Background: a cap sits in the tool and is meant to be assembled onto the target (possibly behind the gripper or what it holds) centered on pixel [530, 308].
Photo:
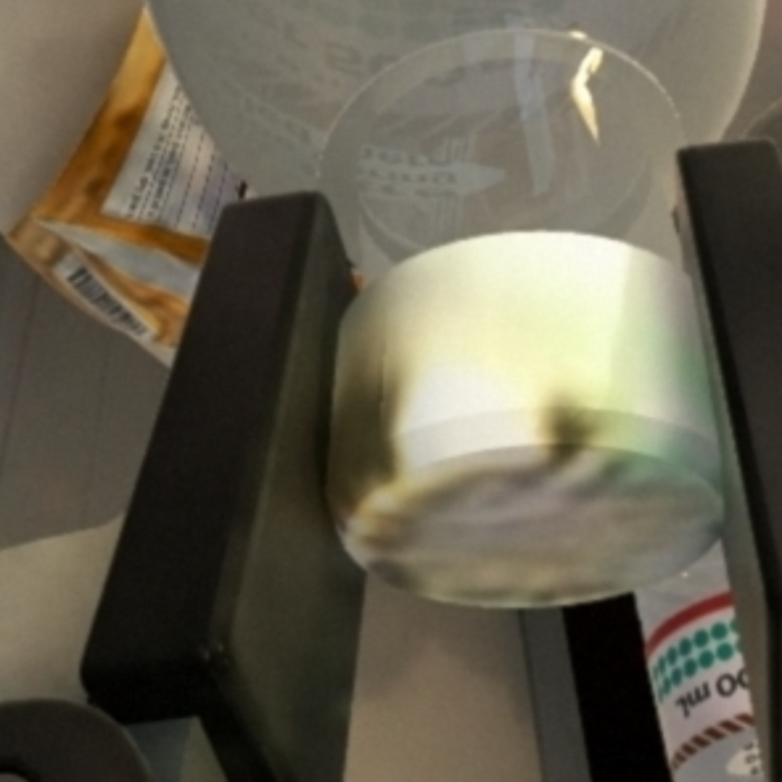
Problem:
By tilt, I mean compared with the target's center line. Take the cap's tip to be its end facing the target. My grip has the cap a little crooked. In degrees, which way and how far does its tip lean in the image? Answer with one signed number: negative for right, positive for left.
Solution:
-7°
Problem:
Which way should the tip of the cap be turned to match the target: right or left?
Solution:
Left
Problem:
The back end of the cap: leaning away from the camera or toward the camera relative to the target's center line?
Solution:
Away
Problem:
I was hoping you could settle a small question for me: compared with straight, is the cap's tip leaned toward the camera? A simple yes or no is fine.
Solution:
Yes
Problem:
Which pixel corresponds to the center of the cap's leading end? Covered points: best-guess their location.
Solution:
(530,350)
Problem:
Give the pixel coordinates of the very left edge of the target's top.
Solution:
(366,339)
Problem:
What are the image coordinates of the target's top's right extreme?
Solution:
(690,278)
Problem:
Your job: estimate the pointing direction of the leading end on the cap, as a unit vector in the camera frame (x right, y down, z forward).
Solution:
[-0.08, -0.77, 0.63]
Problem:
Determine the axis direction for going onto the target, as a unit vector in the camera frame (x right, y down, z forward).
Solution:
[-0.19, -0.71, 0.68]
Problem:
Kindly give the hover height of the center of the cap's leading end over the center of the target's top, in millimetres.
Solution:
4
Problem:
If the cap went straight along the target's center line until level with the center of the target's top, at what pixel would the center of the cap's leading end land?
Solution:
(523,310)
